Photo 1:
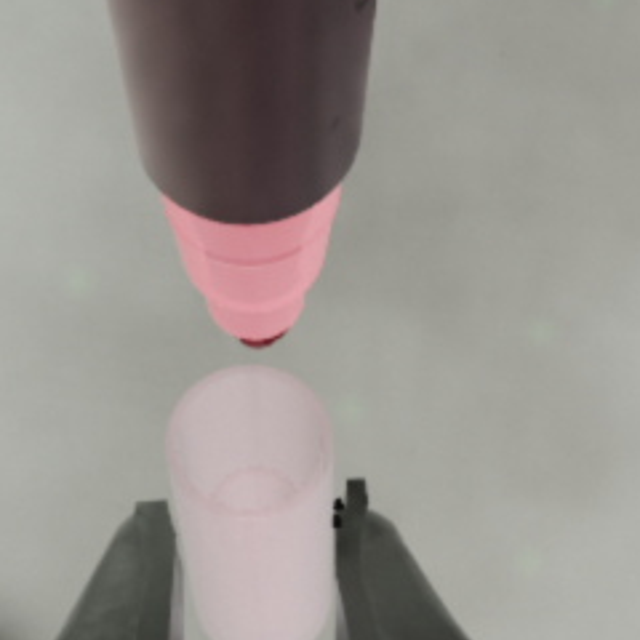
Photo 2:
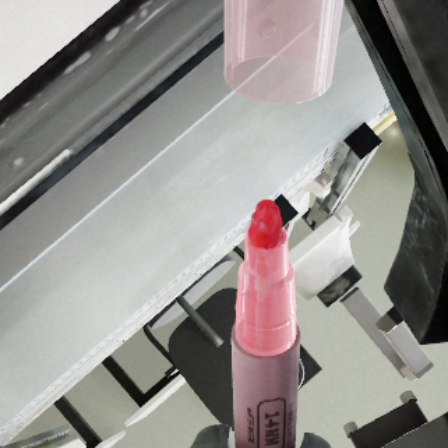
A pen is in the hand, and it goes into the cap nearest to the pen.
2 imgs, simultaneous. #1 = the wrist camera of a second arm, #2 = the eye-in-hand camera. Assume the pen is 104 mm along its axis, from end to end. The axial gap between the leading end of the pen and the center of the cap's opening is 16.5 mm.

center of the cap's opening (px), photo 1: [248, 440]
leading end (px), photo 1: [261, 334]
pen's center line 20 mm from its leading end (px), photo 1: [255, 187]
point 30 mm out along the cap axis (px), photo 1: [230, 240]
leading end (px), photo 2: [267, 201]
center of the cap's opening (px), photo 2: [277, 77]
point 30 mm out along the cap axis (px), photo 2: [262, 269]
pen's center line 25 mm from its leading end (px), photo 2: [266, 328]
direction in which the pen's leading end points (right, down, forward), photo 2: [-0.02, -0.68, -0.74]
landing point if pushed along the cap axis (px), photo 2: [276, 83]
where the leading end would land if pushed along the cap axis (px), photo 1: [267, 432]
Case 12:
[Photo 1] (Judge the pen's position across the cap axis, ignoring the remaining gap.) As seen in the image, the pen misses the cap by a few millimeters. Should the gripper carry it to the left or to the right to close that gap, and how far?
To the left, 1 mm
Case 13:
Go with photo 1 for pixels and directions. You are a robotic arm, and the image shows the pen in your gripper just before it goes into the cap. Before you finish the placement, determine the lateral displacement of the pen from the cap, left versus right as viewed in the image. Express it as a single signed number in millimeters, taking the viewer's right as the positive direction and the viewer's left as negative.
+1 mm
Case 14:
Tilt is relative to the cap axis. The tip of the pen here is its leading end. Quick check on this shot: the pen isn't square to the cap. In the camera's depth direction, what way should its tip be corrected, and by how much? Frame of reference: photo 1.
Toward the camera, 3°
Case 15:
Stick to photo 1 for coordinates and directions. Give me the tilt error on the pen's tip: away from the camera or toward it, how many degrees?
Away from the camera, 3°
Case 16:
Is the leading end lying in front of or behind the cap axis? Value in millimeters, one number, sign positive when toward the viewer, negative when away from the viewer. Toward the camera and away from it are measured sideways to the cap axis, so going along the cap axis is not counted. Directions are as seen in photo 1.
-1
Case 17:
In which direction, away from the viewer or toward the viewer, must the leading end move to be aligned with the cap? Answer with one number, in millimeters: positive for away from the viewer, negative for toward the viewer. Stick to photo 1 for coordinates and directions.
-1
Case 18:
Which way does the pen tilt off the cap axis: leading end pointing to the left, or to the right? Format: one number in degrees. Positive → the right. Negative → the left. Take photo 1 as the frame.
0
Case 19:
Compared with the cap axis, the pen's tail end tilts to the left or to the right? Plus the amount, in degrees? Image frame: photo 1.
0 deg
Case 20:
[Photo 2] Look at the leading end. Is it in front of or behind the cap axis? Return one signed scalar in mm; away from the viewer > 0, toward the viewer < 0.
-2
